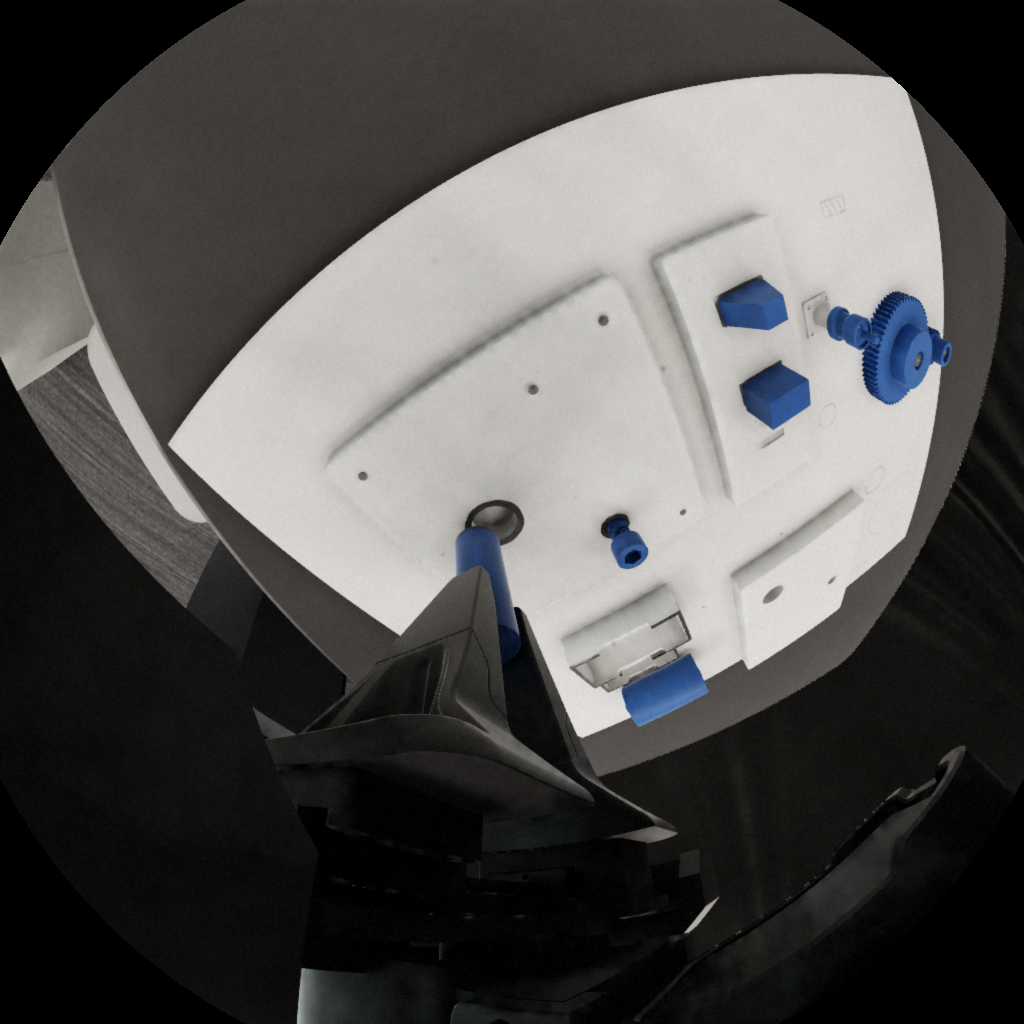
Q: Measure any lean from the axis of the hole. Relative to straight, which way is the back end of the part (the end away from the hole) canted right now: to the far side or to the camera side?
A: Camera side
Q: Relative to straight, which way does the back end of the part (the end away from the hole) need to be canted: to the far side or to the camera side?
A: Far side
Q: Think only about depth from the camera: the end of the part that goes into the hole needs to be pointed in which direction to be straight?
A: Toward the camera
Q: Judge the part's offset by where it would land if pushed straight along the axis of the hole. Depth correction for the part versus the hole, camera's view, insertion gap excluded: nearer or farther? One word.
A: nearer
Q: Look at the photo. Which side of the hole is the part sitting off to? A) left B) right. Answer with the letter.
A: A
